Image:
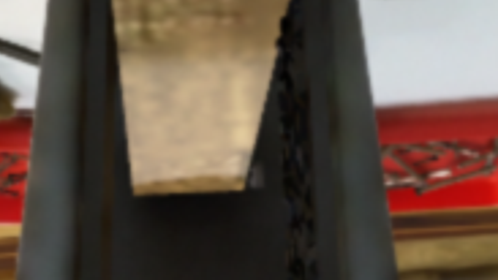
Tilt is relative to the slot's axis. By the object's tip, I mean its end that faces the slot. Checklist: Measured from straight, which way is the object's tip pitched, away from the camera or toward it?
The tip is pitched 3° away from the camera.

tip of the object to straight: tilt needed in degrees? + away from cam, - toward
-3°

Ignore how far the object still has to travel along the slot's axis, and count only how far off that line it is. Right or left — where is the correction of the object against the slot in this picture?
Right

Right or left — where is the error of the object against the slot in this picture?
Left

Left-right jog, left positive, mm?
-1.7 mm

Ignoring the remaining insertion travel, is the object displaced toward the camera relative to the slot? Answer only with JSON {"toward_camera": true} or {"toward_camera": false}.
{"toward_camera": true}
